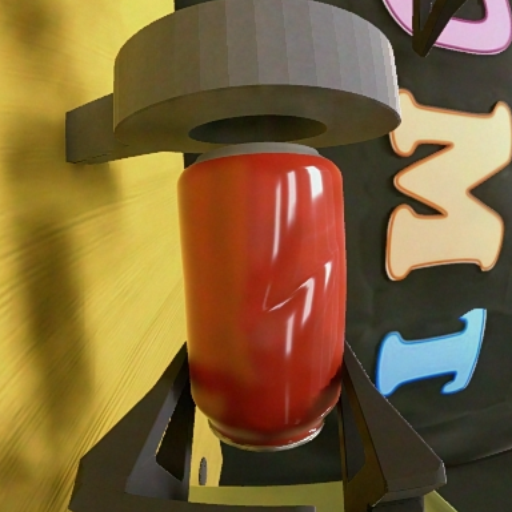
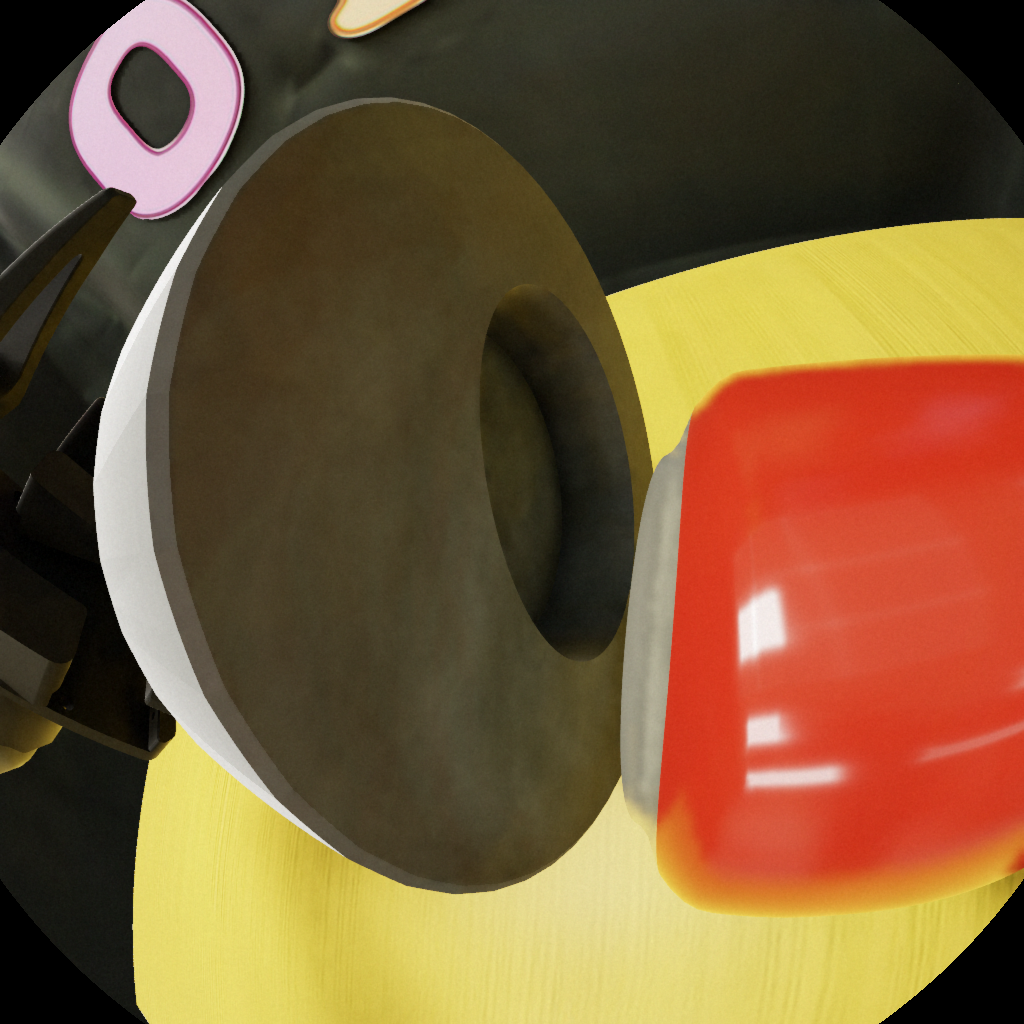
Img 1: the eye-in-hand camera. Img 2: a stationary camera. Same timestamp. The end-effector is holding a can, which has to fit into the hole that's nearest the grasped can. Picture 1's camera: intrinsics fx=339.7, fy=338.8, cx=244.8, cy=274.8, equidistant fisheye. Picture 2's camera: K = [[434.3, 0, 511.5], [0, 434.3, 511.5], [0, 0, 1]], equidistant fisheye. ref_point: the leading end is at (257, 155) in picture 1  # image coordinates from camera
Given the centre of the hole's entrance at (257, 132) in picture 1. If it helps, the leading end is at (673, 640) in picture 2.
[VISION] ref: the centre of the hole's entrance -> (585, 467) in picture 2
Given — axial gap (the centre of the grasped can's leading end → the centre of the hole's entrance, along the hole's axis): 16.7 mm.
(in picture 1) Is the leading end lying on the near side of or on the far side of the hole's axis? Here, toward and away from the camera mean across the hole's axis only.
near side
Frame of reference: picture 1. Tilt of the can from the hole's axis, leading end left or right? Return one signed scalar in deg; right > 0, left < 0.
0
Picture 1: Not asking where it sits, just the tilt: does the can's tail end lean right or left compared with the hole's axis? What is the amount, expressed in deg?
0°
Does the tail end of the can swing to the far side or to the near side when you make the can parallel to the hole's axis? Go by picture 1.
far side
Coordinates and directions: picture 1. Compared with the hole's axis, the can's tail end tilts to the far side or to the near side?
near side
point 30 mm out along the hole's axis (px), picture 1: (260, 190)
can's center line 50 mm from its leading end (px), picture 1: (262, 278)
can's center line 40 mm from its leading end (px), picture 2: (957, 632)
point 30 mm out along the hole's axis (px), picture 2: (750, 443)
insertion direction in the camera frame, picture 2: [-0.86, 0.11, 0.49]
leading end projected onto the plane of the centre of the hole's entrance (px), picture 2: (559, 640)
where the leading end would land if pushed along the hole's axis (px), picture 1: (255, 116)
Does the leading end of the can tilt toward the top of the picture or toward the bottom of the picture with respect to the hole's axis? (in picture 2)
up
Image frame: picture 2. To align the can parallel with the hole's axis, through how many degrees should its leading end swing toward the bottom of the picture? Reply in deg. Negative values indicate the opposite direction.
4
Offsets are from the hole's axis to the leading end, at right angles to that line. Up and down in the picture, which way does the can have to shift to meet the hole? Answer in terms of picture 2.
Up
